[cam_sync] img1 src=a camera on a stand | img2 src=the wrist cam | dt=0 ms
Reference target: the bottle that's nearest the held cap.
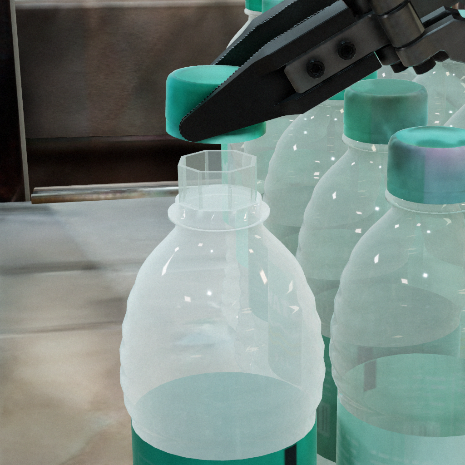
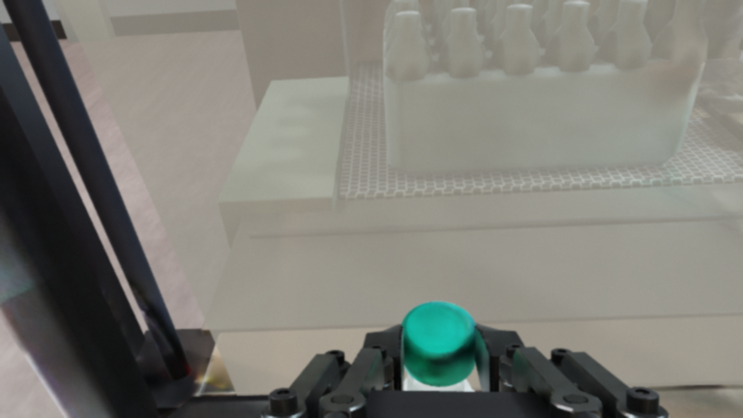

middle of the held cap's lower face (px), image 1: (216, 130)
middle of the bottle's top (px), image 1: (217, 160)
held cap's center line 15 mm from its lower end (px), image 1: (216, 82)
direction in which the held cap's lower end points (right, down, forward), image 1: [-0.02, 0.94, 0.34]
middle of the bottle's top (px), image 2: (436, 370)
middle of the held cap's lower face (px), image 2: (438, 355)
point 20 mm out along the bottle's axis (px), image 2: (436, 338)
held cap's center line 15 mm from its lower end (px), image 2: (438, 331)
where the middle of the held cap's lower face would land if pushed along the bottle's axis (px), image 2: (438, 370)
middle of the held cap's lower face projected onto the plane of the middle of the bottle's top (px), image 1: (216, 159)
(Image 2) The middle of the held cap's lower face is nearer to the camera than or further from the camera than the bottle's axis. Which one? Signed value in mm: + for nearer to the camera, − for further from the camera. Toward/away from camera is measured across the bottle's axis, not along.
-0.3
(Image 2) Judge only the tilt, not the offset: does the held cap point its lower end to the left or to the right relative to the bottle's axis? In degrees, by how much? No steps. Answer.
0°
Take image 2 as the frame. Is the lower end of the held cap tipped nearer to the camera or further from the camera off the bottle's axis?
further
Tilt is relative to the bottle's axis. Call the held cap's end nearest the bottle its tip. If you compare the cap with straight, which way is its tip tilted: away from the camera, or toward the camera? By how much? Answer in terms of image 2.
Away from the camera, 2 degrees
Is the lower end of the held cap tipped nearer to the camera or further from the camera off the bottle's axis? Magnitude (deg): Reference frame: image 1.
0°
